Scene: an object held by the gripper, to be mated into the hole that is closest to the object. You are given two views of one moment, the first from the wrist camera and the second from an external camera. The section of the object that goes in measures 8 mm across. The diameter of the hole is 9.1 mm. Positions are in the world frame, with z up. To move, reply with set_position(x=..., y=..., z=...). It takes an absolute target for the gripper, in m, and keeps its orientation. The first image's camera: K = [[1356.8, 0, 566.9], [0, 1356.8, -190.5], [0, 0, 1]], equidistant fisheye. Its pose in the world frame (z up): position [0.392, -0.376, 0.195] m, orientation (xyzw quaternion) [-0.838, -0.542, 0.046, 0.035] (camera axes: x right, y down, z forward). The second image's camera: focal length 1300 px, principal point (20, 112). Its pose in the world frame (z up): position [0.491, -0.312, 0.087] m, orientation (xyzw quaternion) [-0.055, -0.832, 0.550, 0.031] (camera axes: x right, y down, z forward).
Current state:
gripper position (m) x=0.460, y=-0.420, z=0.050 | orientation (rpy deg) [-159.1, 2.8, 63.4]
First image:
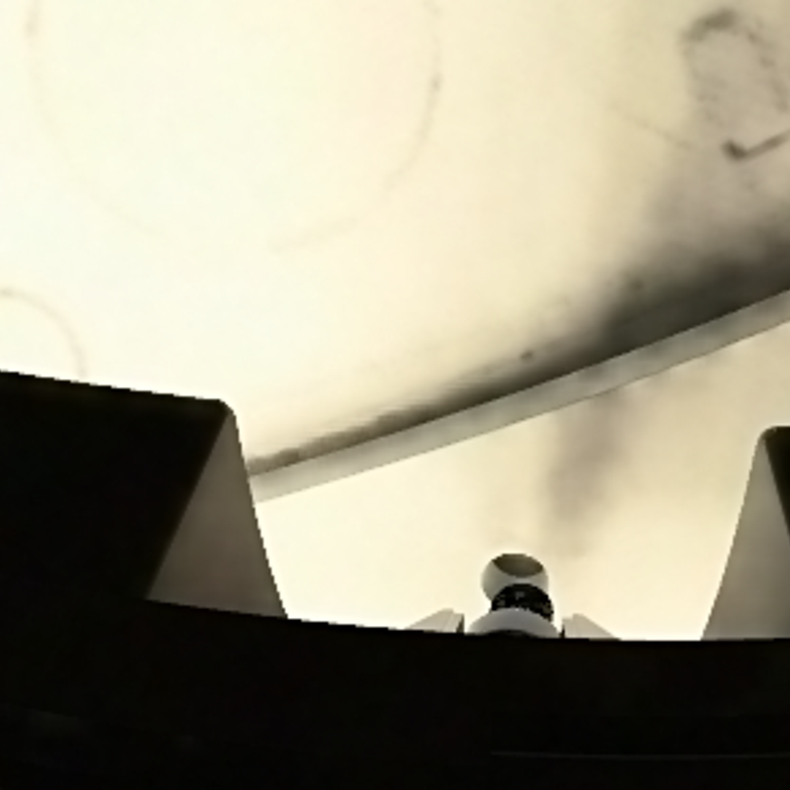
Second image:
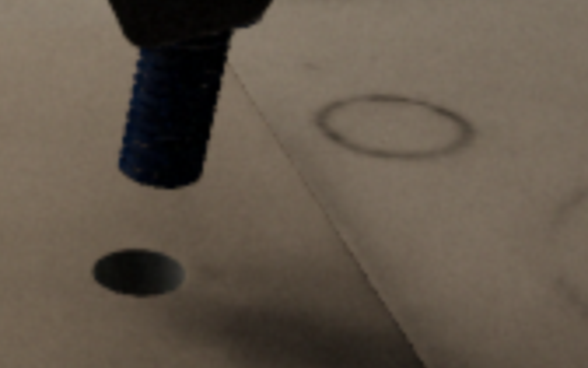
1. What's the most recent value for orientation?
[-159.1, 2.8, 63.4]
